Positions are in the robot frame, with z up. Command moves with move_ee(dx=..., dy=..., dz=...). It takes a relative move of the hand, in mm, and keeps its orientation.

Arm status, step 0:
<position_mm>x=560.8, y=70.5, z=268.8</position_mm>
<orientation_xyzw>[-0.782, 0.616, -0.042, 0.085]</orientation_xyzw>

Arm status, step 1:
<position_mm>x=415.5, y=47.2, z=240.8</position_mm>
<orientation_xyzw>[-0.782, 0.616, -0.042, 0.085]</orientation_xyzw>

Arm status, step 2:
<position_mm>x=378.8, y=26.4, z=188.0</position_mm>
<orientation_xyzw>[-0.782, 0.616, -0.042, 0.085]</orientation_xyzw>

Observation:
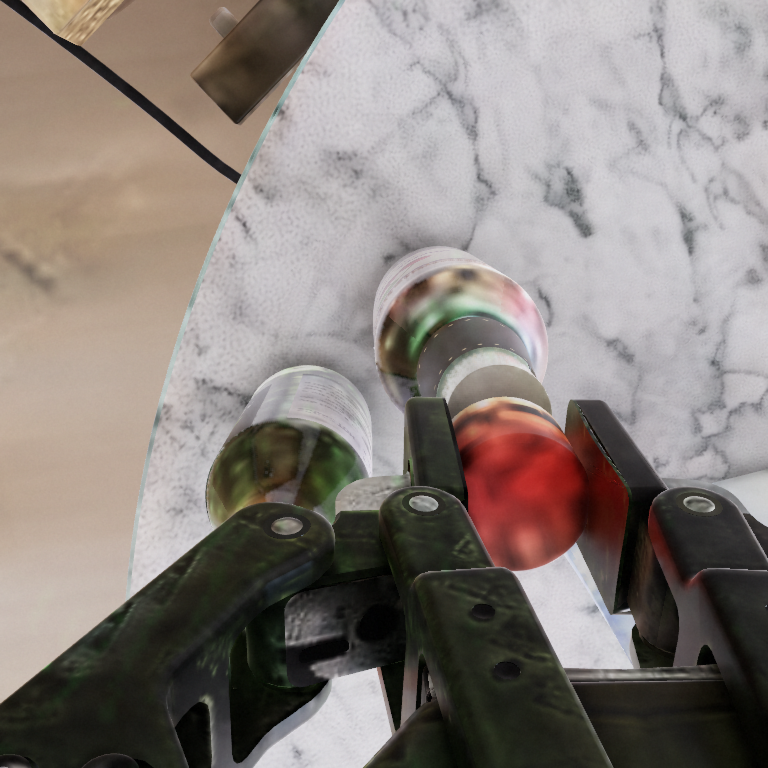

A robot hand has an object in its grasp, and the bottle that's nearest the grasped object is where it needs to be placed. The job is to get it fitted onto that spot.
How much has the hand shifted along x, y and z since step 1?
x=-36.7, y=-20.8, z=-52.8
